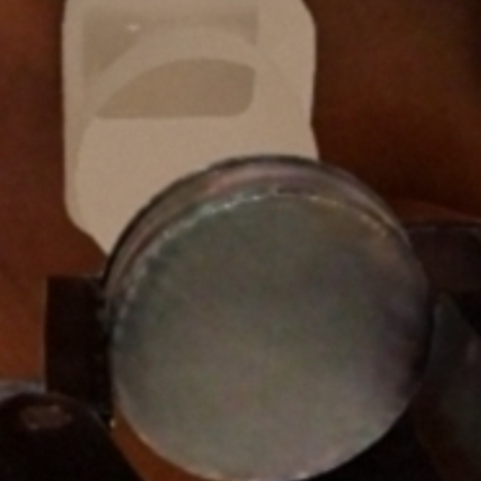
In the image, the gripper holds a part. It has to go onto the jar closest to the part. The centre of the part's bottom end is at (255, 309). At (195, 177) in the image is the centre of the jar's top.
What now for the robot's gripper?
Swing the part's rear end 4 deg left and 2 deg away from the camera, pivoting on its leading end. Shift the part 4.3 mm left and 7.5 mm towards the camera. Then slide it straight on.
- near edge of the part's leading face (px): (222, 158)
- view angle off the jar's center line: 23 deg
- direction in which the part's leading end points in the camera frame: [-0.01, -0.43, 0.90]
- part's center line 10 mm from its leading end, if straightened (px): (263, 345)
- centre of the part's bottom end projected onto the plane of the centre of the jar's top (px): (232, 214)
